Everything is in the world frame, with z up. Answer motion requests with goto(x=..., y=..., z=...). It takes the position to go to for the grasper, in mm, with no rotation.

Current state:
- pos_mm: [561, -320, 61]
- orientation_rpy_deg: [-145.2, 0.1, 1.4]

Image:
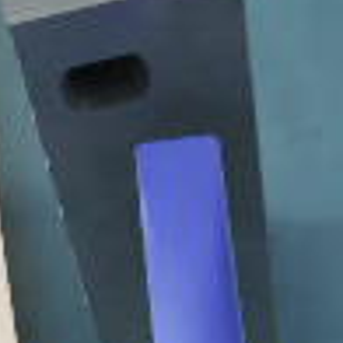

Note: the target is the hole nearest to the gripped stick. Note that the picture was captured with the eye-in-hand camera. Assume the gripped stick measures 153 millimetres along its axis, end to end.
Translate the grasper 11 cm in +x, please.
goto(x=671, y=-320, z=61)
